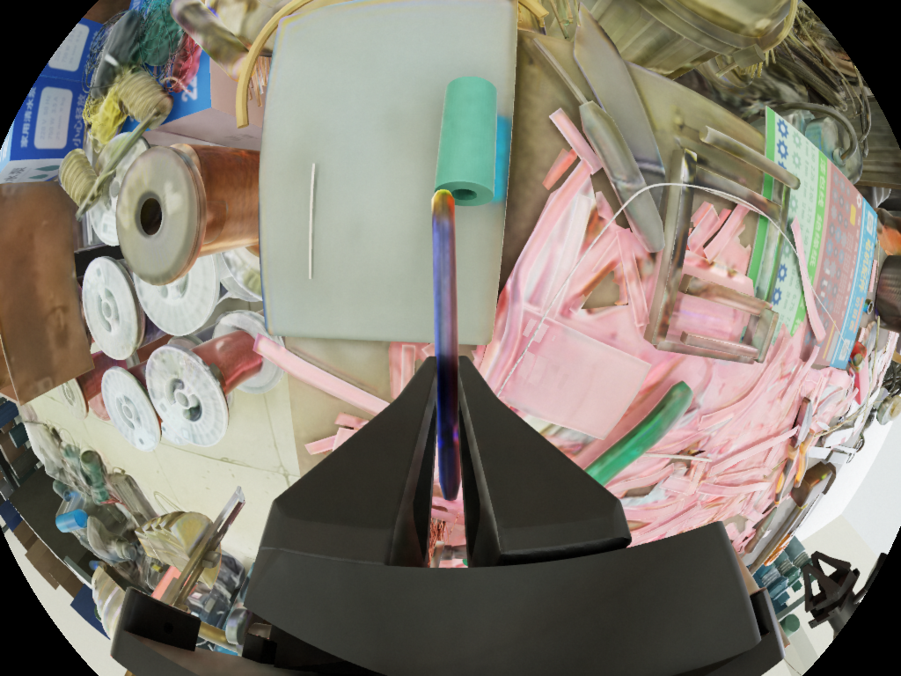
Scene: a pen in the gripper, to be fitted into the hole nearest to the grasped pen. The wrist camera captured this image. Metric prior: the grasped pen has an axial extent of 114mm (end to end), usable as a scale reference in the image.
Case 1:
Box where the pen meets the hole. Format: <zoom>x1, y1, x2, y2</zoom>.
<zoom>390, 160, 500, 270</zoom>
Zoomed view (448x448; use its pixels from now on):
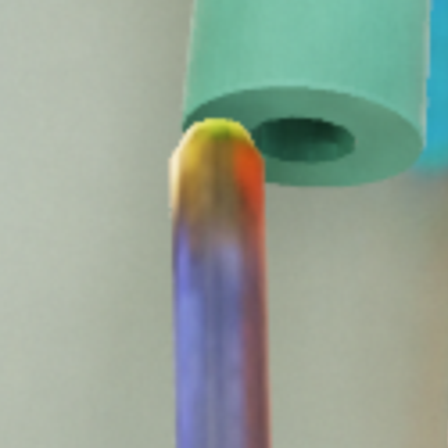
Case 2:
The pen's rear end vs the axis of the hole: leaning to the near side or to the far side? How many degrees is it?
1 degree to the far side
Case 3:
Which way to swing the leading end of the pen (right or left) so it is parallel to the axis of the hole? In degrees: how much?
6 degrees right
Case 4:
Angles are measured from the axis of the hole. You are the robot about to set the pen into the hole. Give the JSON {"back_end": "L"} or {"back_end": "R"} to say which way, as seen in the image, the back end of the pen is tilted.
{"back_end": "R"}
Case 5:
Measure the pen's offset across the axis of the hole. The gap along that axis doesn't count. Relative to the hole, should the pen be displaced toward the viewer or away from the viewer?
Away from the viewer
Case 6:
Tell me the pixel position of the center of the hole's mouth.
(302, 140)
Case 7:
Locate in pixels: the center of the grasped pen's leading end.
(216, 131)
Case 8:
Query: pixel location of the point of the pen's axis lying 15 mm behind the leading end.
(219, 283)
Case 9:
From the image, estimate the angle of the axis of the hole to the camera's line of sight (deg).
65
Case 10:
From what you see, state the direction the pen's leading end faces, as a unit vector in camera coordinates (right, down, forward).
[-0.02, -1.00, 0.00]
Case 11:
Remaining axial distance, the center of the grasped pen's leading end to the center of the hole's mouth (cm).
0.09 cm
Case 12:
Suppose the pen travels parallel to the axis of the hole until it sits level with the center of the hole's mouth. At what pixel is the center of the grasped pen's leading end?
(216, 122)
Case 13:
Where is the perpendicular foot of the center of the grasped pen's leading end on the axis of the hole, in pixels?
(301, 149)
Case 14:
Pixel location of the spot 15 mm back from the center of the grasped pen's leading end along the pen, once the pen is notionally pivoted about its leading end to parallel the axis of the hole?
(202, 282)
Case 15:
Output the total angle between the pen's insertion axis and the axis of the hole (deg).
6
